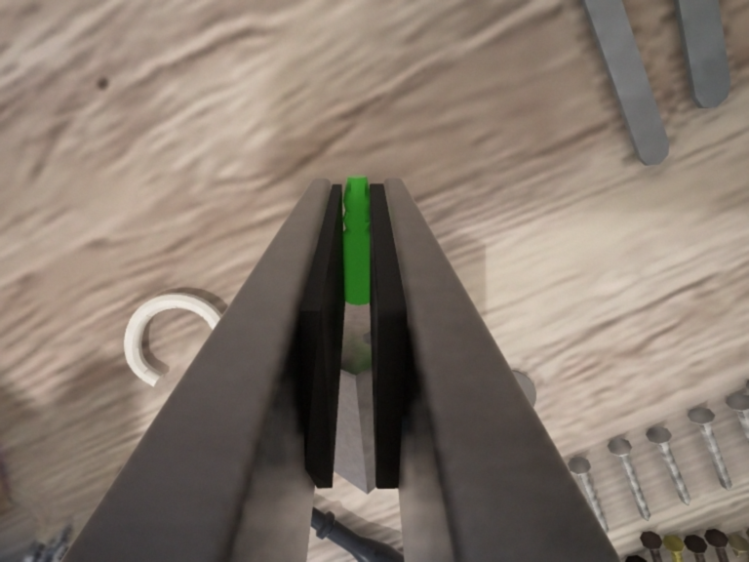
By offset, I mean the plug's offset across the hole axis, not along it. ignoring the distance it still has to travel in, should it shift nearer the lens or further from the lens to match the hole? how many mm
nearer the lens, 6 mm
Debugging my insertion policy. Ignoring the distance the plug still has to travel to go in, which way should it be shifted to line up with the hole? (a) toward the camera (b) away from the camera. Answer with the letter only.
a
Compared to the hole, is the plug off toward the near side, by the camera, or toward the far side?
Toward the far side, 6 mm.
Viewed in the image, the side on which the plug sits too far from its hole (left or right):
Left
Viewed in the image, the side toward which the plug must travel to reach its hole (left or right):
Right
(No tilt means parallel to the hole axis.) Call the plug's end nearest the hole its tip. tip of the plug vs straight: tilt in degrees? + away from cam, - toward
+9°
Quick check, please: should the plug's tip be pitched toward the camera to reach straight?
Yes
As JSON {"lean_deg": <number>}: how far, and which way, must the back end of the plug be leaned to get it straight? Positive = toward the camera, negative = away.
{"lean_deg": -9}
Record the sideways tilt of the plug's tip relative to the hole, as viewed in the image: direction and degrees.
Left, 4°
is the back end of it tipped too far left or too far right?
right
